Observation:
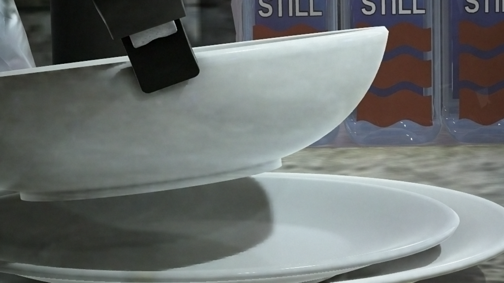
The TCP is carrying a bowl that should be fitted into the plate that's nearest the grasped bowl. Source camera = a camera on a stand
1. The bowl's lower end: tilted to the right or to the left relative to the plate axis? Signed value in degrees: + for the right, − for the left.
6
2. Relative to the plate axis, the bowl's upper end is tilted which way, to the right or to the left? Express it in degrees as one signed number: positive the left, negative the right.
6
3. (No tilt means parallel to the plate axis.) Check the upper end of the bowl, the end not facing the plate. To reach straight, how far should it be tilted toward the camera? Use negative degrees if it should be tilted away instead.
5°
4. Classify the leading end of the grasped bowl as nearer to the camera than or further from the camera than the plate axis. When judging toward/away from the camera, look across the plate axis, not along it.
further
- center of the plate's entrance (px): (192, 217)
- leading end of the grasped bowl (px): (151, 181)
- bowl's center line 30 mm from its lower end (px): (142, 109)
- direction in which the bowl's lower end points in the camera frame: [0.12, 0.99, 0.06]
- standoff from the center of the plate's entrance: 13.0 mm
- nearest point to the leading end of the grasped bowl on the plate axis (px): (192, 185)
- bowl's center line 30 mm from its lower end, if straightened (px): (149, 109)
